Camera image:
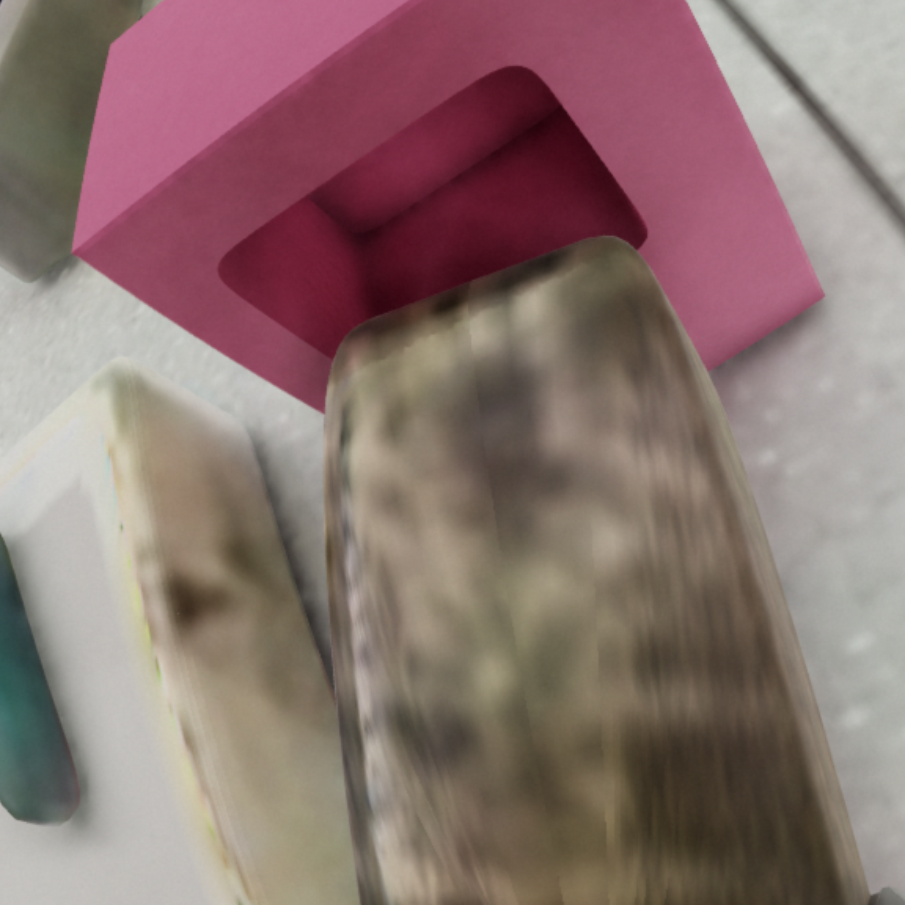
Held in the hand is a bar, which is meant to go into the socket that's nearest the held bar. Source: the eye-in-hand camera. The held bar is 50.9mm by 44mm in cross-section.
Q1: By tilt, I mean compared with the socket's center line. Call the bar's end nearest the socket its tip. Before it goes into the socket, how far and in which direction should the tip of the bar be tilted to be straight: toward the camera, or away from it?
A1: 5° away from the camera
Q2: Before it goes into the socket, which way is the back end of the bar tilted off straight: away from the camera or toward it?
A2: The back end is tilted 5° away from the camera.
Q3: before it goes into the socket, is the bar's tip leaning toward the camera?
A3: yes
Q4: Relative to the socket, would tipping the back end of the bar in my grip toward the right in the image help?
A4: Yes
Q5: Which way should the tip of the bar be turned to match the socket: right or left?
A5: Left
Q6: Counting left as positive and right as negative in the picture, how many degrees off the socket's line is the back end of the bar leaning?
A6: 9°
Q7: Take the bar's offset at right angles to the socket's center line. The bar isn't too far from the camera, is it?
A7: Yes, it is.
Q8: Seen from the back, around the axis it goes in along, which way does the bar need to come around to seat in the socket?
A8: Counterclockwise
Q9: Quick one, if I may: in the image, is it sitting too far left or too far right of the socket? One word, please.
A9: right
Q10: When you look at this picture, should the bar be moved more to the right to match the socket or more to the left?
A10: left
